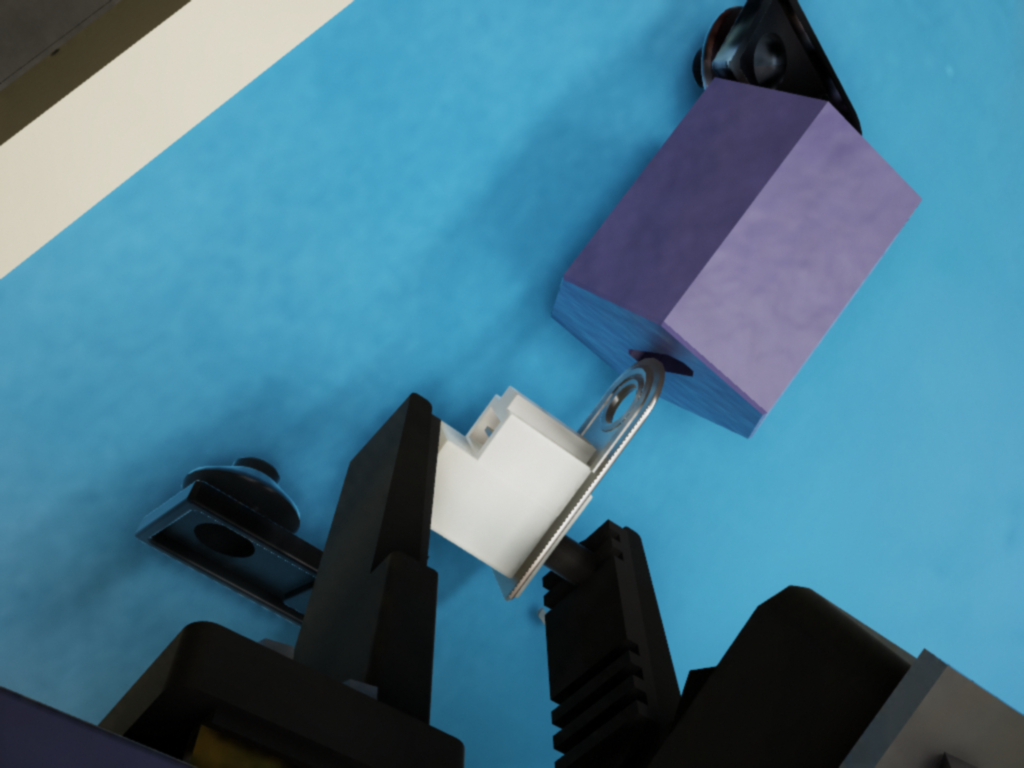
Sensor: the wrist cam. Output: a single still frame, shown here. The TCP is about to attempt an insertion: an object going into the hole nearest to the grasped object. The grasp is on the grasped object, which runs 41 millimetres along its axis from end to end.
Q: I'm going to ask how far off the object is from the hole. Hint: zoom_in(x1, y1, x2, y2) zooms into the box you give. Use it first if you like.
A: zoom_in(340, 210, 740, 610)
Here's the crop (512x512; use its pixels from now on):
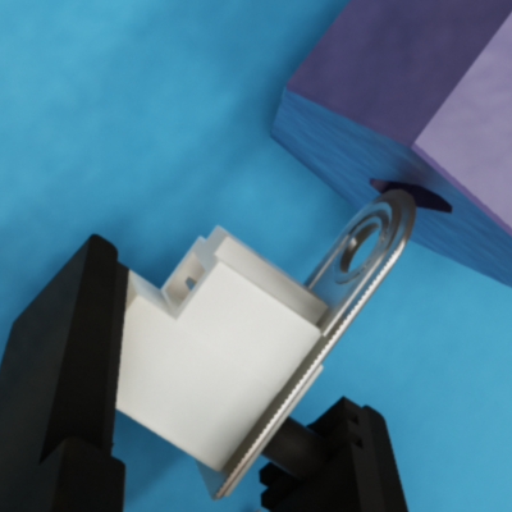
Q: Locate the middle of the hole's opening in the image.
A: [408, 194]
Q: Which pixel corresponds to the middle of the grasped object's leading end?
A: [406, 192]
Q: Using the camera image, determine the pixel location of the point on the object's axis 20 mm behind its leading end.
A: [305, 330]
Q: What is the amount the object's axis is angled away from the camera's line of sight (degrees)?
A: 87
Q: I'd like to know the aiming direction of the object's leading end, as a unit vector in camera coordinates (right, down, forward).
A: [0.59, -0.81, -0.07]
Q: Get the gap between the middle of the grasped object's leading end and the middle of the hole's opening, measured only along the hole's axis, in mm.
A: 0
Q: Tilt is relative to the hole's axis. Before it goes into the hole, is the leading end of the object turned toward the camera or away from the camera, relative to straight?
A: toward
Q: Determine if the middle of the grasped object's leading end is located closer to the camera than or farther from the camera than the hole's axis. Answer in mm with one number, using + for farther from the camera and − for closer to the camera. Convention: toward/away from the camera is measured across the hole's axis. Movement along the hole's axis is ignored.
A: -3
